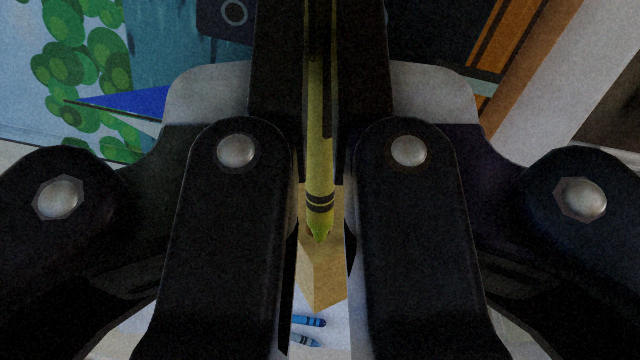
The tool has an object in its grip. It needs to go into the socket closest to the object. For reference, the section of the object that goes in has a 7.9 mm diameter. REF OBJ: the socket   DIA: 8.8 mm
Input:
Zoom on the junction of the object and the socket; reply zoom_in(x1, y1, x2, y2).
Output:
zoom_in(230, 140, 380, 290)
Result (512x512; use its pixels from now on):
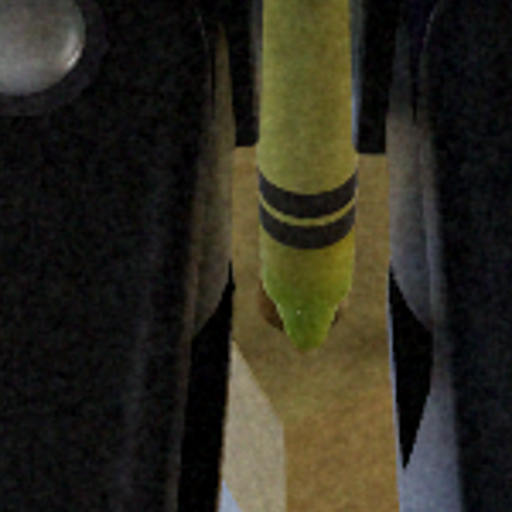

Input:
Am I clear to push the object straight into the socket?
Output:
No. Move the object 7.0 mm away from the camera. Then push it straight in.
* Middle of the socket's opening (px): (302, 298)
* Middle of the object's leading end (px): (307, 341)
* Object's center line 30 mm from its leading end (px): (308, 103)
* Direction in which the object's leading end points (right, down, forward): [0.00, 0.71, 0.70]
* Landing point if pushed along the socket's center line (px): (307, 357)
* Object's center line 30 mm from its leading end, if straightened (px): (308, 100)
